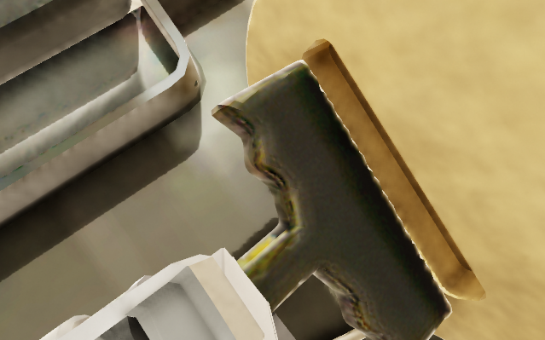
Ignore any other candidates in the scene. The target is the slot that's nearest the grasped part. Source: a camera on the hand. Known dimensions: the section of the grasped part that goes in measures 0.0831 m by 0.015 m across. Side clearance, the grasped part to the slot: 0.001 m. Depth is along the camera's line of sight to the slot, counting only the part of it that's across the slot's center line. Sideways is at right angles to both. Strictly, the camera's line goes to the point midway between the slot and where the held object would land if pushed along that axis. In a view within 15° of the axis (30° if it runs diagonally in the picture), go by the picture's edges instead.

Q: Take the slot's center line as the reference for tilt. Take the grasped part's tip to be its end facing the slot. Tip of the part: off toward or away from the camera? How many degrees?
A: Toward, 5°
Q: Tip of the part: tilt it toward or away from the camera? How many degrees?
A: Away, 5°
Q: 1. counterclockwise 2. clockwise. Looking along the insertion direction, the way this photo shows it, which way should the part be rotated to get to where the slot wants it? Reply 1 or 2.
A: 1
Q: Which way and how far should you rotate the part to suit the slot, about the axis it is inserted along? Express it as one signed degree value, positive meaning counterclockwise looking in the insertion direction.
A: +6°
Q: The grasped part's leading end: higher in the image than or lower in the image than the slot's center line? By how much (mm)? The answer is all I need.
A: 0 mm
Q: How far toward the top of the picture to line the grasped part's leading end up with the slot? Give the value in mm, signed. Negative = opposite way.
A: 0
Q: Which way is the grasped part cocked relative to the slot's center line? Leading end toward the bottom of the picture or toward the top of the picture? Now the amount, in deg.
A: Up, 1°
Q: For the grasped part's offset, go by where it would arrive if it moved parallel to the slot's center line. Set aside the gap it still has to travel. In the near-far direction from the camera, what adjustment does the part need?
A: Move it nearer the camera.
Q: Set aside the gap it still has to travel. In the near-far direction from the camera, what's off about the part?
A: It's too far from the camera.
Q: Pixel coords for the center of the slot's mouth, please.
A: (389, 175)
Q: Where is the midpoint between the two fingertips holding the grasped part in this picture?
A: (241, 280)
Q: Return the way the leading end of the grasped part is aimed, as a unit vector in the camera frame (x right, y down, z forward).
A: [0.74, -0.53, 0.43]
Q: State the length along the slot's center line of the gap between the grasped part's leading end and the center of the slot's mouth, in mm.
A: 5 mm
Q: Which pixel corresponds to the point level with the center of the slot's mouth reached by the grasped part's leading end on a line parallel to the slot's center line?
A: (385, 179)
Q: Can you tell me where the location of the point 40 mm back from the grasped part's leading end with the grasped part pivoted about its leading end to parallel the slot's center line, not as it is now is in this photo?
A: (264, 280)
